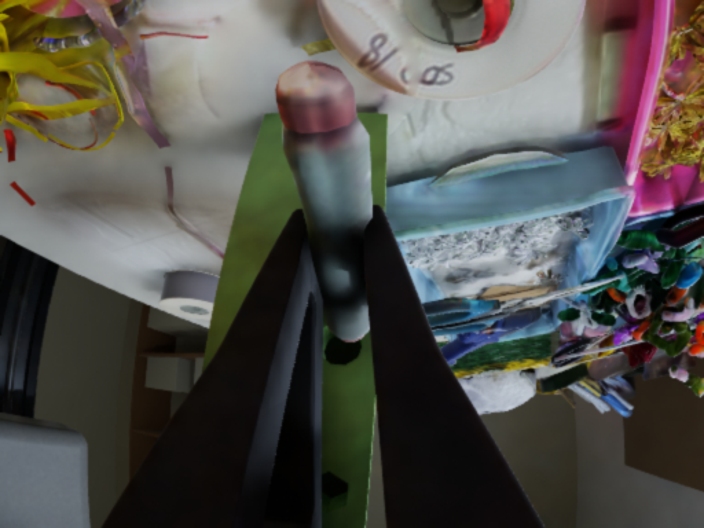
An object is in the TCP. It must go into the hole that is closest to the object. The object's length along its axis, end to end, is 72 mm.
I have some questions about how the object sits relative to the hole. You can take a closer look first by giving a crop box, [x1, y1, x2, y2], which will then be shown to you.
[250, 200, 430, 380]
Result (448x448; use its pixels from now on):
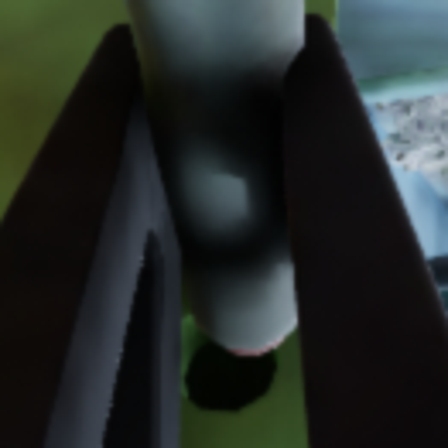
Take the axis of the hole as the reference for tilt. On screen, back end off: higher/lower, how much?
Higher, 14°
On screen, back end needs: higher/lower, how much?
Lower, 14°
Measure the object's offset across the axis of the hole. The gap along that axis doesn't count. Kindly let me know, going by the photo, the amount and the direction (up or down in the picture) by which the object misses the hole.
Up, 2.6 mm
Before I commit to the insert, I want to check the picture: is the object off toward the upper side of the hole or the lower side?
It's off toward the upper side in the picture.
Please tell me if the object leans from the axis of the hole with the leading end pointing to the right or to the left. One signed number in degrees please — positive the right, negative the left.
+2
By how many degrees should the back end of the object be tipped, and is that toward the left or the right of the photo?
2°, toward the right.
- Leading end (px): [252, 331]
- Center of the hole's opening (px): [223, 356]
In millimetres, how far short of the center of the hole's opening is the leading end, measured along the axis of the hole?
Can't tell exactly when looking along the axis: probably 0 to 10 mm. A look from the side would help.
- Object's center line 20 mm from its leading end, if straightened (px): [243, 283]
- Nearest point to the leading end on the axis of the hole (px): [222, 355]
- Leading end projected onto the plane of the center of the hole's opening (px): [252, 333]
